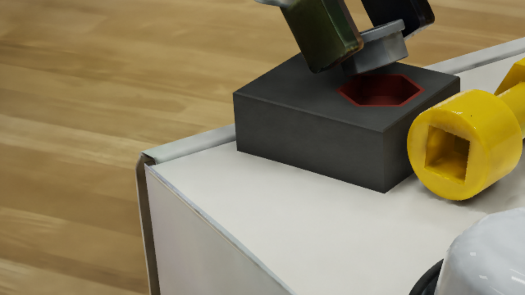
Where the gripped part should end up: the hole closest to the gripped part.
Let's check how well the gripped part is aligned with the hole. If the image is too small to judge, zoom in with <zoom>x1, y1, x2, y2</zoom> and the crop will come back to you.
<zoom>290, 10, 430, 150</zoom>
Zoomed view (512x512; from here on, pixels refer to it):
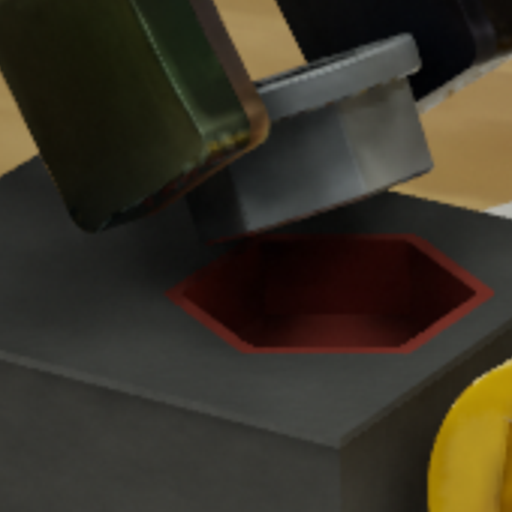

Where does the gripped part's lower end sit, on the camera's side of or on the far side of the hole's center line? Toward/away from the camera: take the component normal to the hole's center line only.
far side

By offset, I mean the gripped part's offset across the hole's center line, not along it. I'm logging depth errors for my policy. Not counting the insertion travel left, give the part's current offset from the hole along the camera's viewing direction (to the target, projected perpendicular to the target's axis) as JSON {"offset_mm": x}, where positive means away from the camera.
{"offset_mm": 3.6}

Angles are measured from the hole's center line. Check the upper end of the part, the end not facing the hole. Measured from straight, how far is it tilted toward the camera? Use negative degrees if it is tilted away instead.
-21°

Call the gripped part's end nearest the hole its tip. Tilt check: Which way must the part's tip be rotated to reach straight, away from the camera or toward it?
The tip must be rotated 21° away from the camera.

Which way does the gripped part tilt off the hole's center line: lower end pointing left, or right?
right

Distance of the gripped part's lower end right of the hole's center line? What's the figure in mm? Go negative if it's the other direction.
-0.7

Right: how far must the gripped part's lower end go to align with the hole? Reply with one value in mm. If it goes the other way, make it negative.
0.7
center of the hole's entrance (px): [328, 293]
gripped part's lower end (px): [318, 208]
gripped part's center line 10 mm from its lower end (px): [281, 98]
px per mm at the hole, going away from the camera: 4.9
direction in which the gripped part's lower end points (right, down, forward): [0.32, 0.94, 0.07]
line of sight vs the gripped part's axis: 87 degrees
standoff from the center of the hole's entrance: 6.3 mm
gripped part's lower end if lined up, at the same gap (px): [326, 225]
